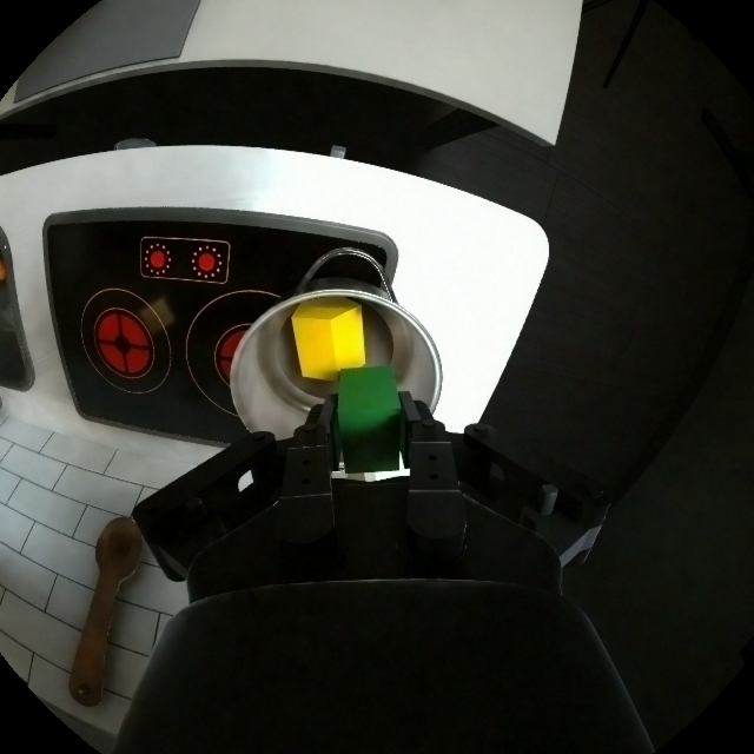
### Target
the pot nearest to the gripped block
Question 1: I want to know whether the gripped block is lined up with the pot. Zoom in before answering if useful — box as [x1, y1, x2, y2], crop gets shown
[90, 170, 530, 610]
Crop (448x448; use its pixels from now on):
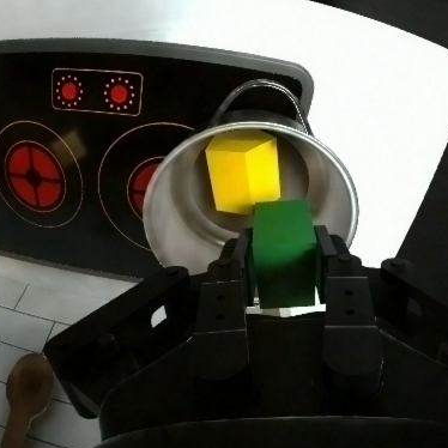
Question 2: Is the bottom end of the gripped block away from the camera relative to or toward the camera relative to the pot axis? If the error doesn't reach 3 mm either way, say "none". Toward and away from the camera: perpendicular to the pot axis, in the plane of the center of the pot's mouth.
none
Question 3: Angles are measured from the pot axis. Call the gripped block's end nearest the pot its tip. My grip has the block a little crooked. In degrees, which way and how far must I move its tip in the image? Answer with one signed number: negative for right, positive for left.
3.8°
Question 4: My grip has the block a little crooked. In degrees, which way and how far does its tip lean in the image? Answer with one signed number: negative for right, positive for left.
-3.8°
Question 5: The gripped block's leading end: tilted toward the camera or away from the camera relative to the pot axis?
Away
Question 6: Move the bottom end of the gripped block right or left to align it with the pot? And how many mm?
Left, 16.8 mm
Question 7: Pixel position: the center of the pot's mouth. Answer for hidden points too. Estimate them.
(251,229)
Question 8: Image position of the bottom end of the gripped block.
(283,232)
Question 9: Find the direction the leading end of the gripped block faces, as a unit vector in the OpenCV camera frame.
[-0.06, -0.50, 0.86]
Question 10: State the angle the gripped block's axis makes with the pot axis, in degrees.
4.6 deg
